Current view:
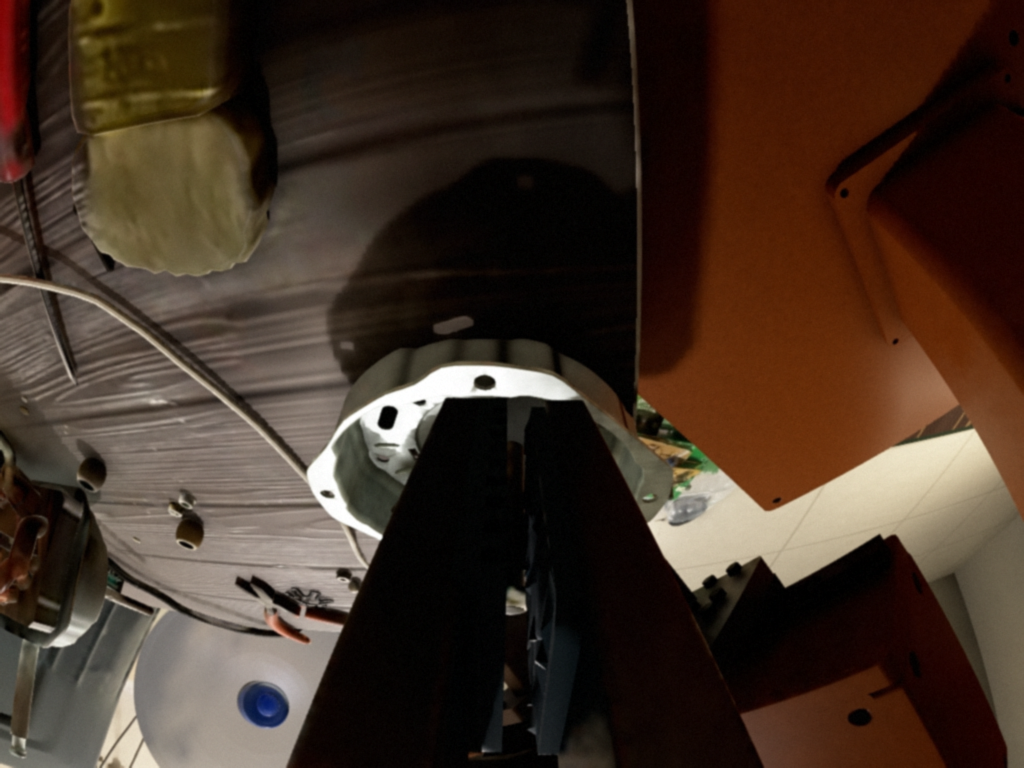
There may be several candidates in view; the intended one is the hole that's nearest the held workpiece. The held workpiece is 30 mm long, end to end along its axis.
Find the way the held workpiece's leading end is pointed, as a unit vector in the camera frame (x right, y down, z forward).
[0.01, -0.72, 0.69]
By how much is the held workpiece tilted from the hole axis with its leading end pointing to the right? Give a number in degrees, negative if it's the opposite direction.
+1
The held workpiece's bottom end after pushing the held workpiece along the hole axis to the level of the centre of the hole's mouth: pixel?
[511, 376]
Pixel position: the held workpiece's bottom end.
[511, 445]
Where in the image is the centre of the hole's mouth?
[484, 382]
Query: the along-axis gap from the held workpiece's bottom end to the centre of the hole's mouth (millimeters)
17
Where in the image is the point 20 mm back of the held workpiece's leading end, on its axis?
[510, 548]
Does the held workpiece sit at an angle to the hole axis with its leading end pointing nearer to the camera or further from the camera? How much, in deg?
0 degrees
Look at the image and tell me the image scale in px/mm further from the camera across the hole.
3.4
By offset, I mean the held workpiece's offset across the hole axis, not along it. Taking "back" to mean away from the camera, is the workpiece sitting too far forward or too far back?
too far forward
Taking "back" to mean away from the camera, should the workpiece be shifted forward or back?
back
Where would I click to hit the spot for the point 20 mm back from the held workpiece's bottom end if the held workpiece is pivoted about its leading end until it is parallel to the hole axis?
[512, 548]
